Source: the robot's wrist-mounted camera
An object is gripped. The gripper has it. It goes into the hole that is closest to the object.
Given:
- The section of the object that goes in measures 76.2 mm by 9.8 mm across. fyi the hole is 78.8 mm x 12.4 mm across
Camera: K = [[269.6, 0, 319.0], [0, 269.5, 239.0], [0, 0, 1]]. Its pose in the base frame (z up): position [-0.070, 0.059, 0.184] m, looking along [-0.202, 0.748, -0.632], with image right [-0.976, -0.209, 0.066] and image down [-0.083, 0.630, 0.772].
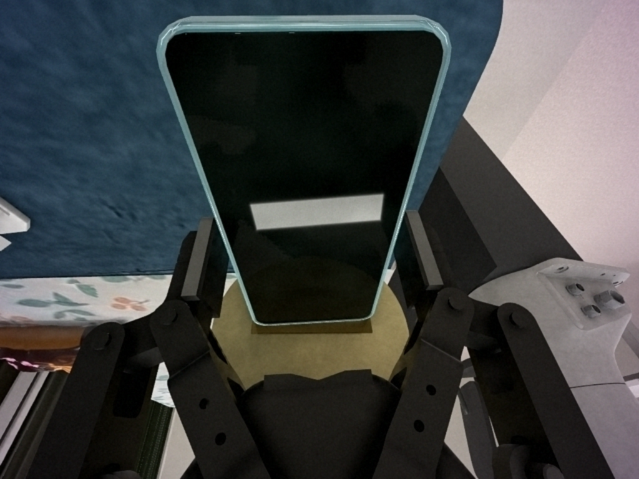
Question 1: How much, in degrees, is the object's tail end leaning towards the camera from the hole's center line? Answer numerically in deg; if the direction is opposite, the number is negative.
-4
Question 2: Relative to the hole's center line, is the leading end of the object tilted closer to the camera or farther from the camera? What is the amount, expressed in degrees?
Closer, 4°
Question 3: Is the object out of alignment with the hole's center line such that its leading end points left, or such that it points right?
Right
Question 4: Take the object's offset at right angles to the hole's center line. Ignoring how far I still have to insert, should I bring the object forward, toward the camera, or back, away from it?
I should bring it forward.
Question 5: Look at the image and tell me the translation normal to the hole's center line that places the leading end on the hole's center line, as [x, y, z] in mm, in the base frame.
[0.8, 0.1, 4.1]
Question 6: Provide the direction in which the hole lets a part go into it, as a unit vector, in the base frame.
[-0.13, 0.99, 0.00]
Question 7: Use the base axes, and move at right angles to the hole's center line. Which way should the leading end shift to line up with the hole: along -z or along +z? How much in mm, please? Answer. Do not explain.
+z, 4.1 mm
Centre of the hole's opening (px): [312, 324]
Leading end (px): [313, 316]
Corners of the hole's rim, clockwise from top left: [252, 315], [369, 315], [372, 333], [250, 334]
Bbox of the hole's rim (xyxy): [250, 315, 372, 334]
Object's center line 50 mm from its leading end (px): [312, 270]
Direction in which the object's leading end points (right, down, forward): [0.00, 0.69, 0.72]
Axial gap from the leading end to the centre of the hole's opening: 3.0 mm
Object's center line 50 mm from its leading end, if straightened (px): [319, 276]
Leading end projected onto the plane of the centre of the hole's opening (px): [313, 318]
